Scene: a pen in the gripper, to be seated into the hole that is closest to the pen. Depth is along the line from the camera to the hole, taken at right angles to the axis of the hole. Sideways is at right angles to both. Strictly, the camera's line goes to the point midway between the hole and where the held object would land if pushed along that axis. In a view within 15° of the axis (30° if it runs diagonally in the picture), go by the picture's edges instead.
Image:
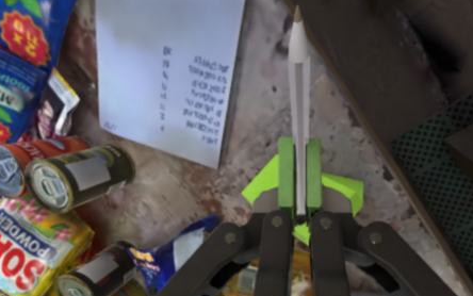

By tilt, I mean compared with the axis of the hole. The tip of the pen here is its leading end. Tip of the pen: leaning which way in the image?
Left
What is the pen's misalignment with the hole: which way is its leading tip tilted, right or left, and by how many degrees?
Left, 12 degrees
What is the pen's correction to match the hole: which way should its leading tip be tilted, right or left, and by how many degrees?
Right, 12 degrees
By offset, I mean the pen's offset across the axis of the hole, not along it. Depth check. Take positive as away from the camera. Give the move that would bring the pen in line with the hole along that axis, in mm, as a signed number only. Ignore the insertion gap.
-4.5
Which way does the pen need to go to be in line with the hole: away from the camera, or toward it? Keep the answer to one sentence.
It needs to go toward the camera.
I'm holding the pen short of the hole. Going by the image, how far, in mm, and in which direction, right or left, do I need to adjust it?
4.7 mm, left
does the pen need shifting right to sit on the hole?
no
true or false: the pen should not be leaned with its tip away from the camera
true
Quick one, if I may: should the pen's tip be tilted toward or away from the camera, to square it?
Toward
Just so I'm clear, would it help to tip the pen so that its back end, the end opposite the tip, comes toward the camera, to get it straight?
No
